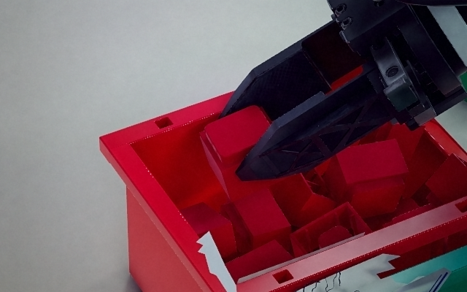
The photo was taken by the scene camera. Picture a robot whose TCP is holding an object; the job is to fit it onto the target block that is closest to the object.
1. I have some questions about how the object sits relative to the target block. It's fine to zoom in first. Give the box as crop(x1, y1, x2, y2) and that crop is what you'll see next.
crop(190, 80, 390, 280)
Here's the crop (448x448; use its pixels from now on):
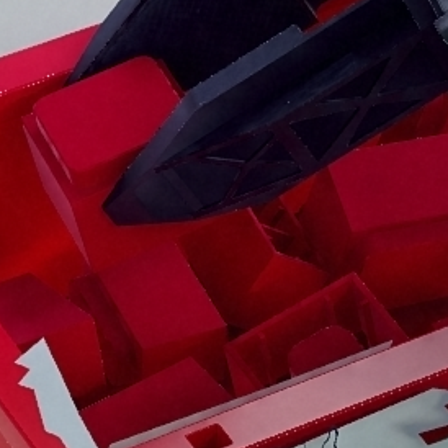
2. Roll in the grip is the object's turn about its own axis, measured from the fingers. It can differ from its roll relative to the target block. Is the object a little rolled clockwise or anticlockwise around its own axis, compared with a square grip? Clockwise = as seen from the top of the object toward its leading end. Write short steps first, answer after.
Across its leading end, its midline runs from (67, 230) to (209, 169)
Square in the fingers, that would run from (65, 224) to (212, 174)
So it's rolled about 7° anticlockwise
Answer: anticlockwise
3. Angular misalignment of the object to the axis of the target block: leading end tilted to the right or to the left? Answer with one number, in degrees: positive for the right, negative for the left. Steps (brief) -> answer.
Leading end at (138, 199)
20 mm back along its center line: (115, 124)
If it were straight, that would be at (140, 124)
The difference has a component of 25.3 px to the left
At about 5.11 px/mm, that's 25.3 / 5.11 = 5.0 mm
Its top leans asin(5.0 / 20) = 14° that way, so its leading end points to the right
Answer: 14
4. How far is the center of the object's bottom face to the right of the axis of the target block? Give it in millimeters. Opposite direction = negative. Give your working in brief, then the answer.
Leading end at (138, 199), target block at (154, 288)
Gap along the axis ≈ 24.9 mm
Pushed straight on, it lands at (136, 289)
Its miss has a component of 17.9 px to the left
Scale that way ≈ 4.92 px/mm
Offset = 17.9 / 4.92 = 3.6 mm
Answer: -3.6
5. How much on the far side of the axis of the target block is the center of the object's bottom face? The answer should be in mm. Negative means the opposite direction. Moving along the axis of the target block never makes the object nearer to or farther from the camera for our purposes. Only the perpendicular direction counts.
-0.5
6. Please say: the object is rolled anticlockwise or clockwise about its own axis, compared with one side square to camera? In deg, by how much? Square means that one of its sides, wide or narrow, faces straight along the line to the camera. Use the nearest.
9° anticlockwise
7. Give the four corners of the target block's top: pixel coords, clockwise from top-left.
(82, 251), (167, 228), (228, 326), (141, 350)
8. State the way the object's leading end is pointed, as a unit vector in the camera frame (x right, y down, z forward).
[0.24, 0.74, 0.63]
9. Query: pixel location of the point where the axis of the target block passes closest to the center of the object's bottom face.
(156, 198)
